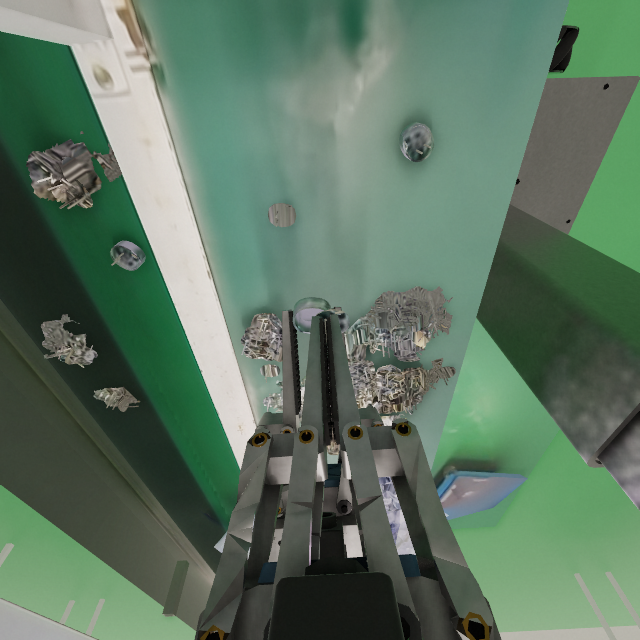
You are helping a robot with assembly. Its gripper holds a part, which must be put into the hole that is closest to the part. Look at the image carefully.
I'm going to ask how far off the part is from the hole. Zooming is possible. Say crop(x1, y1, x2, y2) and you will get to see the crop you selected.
crop(270, 260, 390, 380)
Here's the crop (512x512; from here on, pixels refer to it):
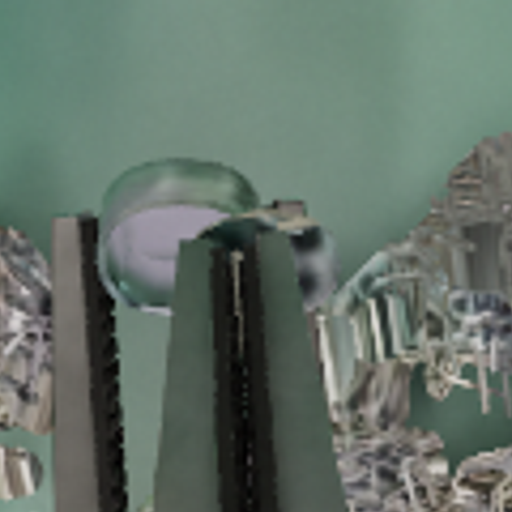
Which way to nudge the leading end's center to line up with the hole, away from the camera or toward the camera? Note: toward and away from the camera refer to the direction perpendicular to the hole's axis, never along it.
Away
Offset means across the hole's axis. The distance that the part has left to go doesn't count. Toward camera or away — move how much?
3.0 mm away from the camera.
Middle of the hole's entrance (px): (180, 259)
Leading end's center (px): (262, 265)
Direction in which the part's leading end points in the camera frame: [-0.02, -0.57, 0.82]
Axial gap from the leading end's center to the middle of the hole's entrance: 6.9 mm
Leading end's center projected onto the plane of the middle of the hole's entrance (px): (259, 239)
